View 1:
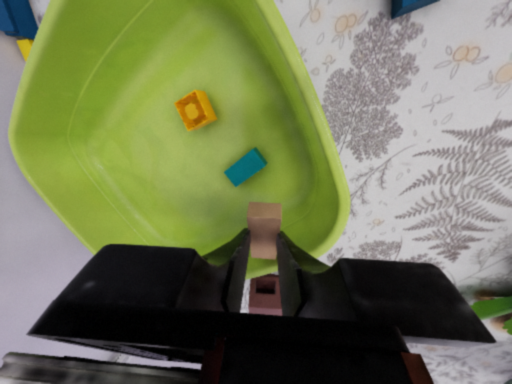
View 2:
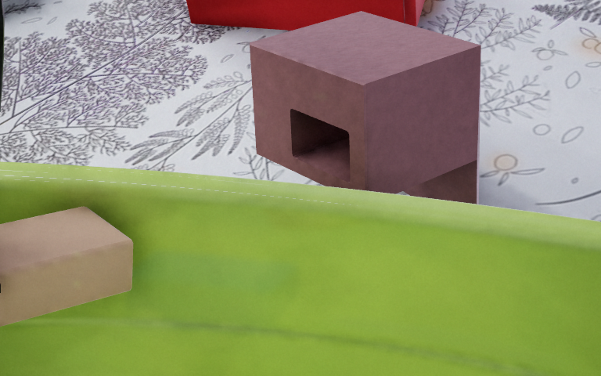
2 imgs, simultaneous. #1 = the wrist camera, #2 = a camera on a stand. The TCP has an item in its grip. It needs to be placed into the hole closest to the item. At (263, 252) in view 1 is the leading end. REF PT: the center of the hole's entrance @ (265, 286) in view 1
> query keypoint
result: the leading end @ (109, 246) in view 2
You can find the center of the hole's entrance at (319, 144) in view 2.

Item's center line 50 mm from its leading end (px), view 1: (264, 227)
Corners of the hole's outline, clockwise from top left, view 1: (255, 279), (275, 280), (276, 294), (254, 293)
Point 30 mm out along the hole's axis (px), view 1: (265, 276)
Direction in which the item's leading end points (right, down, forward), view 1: [0.03, 0.67, 0.74]
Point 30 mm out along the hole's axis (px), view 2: (239, 174)
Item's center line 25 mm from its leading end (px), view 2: (20, 268)
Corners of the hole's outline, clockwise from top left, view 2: (289, 107), (349, 131), (350, 183), (292, 156)
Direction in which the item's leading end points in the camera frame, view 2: [0.77, -0.18, 0.61]
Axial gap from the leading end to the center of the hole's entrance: 75 mm
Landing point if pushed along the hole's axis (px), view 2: (326, 163)
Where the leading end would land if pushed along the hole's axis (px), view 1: (263, 282)

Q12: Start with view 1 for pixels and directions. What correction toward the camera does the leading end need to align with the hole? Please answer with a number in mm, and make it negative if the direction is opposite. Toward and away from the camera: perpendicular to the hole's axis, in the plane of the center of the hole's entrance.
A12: 5

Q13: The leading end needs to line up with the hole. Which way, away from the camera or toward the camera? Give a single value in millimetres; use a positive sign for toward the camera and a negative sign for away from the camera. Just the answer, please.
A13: 5

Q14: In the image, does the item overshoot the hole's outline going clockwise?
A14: Yes.

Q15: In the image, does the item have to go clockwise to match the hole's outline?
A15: No.

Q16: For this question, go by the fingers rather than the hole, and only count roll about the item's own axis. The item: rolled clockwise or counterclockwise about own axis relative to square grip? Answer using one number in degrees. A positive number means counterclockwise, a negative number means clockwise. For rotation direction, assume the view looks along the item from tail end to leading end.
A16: -2

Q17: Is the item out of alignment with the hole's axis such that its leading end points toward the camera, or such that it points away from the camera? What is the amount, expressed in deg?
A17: Away, 7°

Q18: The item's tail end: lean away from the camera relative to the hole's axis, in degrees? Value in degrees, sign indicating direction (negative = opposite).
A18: -7

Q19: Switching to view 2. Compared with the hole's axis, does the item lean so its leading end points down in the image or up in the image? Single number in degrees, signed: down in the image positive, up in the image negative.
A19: 6

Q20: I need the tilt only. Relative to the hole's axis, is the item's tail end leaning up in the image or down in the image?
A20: Up
